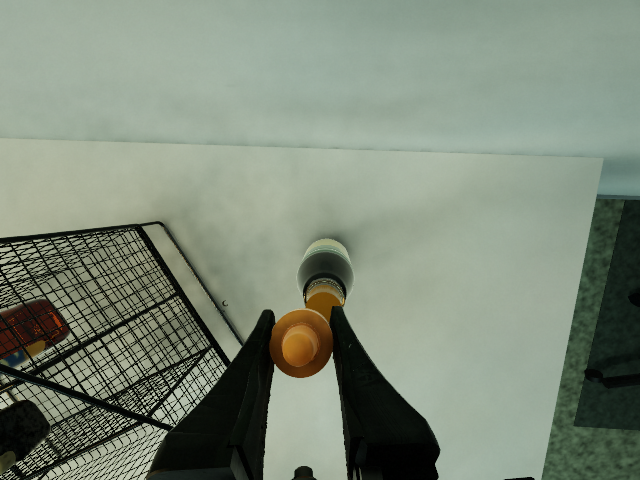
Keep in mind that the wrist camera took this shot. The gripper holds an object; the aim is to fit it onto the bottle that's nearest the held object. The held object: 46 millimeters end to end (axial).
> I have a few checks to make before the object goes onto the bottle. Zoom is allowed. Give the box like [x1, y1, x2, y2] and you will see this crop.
[200, 240, 420, 460]
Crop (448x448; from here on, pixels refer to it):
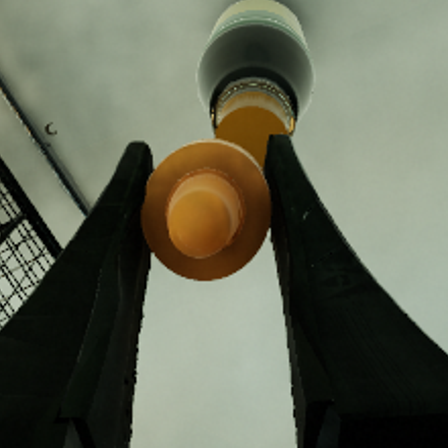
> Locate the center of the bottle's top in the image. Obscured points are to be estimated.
[251, 141]
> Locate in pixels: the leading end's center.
[209, 201]
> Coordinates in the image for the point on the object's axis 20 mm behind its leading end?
[206, 210]
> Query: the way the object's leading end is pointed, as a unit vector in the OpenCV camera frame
[-0.03, 0.27, 0.96]
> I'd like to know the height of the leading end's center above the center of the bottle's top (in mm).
41
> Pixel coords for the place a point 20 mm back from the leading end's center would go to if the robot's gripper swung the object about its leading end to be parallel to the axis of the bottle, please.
[200, 249]
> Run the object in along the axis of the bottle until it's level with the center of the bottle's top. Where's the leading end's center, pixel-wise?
[222, 136]
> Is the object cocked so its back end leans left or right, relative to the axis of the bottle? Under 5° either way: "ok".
ok
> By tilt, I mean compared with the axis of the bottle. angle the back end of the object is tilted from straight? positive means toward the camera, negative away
+25°
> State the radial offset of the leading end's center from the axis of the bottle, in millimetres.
10
